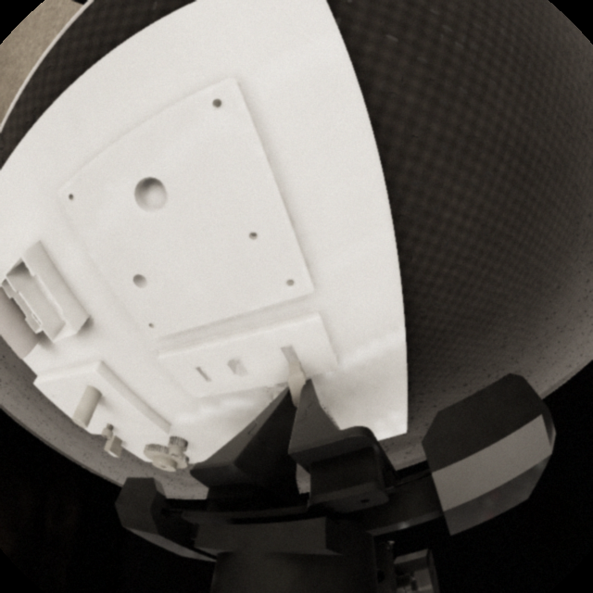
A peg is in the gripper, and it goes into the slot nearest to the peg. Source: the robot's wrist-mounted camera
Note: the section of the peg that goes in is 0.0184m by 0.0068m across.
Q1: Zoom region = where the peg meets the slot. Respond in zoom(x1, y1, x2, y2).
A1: zoom(240, 310, 340, 410)
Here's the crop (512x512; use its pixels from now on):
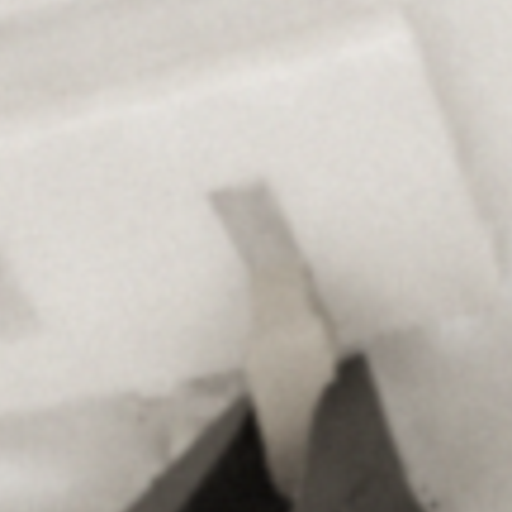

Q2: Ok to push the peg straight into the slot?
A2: Not yet. Tilt the peg's rear end 5° left and 7° towards the camera, pivoting on its leading end. Roll it 2° counterclockwise, as seen from its rear end. Move the peg 3.7 mm left and 7.5 mm towards the camera. Then slide it straight in.

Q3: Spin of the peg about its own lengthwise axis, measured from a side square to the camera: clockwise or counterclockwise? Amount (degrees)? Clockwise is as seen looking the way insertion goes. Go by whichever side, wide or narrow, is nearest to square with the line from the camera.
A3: 11° counterclockwise

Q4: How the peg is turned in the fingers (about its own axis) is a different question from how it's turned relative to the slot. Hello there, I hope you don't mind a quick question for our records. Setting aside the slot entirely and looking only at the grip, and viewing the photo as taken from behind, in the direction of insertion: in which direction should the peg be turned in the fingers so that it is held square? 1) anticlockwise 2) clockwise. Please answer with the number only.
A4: 1

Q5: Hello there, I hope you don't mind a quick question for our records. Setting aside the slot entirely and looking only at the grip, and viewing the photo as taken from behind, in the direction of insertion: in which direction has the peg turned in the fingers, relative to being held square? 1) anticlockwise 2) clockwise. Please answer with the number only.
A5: 2
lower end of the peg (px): (294, 303)
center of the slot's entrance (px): (262, 238)
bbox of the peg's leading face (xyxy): [246, 258, 338, 344]
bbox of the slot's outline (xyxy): [204, 178, 315, 294]
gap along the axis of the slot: 4.1 mm
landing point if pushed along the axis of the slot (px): (293, 277)
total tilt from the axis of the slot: 9°
